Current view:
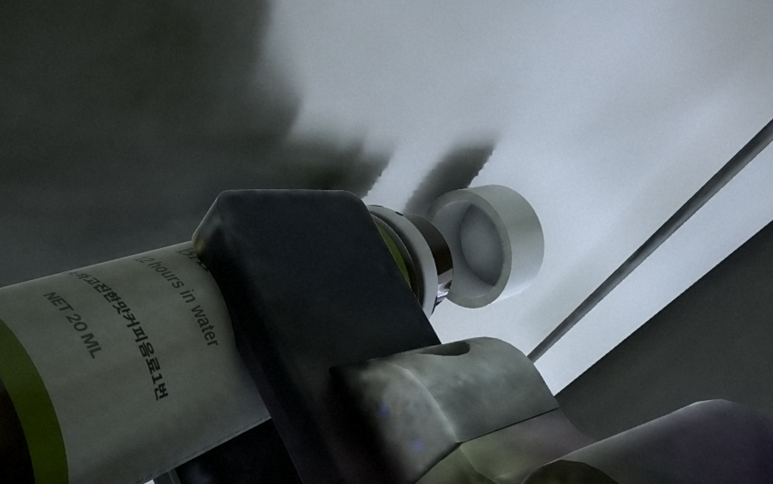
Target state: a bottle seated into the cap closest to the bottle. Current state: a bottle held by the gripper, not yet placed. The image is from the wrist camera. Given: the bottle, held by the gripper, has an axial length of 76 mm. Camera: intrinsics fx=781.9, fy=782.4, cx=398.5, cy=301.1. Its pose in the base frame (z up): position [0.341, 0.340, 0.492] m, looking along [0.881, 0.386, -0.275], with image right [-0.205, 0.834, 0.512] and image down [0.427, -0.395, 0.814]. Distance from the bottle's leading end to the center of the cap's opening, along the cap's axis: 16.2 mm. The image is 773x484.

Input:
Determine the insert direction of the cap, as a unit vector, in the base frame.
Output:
[0.35, 0.94, 0.00]
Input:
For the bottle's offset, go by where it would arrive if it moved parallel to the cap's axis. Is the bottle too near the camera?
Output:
Yes
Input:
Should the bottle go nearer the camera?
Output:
No
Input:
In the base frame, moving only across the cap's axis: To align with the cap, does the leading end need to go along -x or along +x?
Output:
+x
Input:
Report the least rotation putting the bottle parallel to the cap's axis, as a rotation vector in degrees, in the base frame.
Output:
[6, -2, 6]
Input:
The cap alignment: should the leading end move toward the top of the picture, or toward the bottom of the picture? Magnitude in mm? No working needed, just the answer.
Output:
0 mm
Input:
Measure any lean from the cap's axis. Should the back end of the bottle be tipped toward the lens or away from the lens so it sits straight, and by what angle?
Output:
Away from the lens, 8°
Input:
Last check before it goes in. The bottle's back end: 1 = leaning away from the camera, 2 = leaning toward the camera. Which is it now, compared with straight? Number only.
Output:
2
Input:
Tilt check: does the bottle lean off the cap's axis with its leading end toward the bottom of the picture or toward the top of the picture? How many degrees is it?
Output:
3° up
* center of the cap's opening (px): (463, 250)
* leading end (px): (412, 262)
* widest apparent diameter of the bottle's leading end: 100 px
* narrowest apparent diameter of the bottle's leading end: 79 px
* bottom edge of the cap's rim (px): (476, 298)
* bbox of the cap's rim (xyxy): [428, 200, 502, 298]
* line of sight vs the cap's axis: 43°
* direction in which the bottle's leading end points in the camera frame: [0.59, -0.26, 0.77]
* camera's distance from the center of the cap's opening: 14.2 cm
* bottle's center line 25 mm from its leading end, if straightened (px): (289, 295)
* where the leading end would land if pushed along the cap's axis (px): (476, 245)
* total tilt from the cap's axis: 9°
